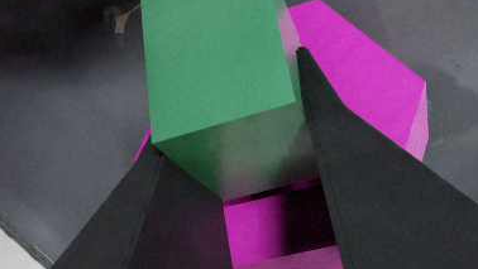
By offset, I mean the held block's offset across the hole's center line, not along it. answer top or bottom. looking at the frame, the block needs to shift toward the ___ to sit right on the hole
top
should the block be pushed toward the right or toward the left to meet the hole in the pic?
toward the left
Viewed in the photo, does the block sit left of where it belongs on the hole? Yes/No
No
